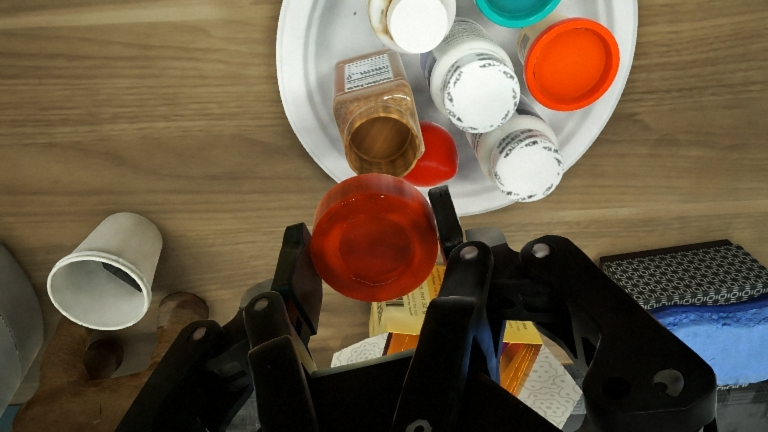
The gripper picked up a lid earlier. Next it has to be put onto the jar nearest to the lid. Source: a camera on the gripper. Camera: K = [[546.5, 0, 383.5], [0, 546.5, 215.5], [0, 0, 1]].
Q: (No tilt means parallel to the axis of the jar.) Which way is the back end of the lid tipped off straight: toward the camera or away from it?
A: The back end is tipped toward the camera.

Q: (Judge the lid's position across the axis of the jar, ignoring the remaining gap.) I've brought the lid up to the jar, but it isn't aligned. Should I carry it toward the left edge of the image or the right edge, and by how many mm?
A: The right edge, 7 mm

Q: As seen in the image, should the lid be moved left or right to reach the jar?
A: Right

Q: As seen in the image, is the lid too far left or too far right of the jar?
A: Too far left

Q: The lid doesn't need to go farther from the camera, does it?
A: Yes, it does.

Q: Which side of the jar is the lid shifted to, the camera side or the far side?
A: The camera side, 5 mm.

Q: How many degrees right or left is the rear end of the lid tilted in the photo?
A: 2° left.

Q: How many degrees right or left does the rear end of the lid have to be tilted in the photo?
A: 2° right.

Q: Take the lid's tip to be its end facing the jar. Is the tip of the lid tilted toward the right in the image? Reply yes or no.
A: yes
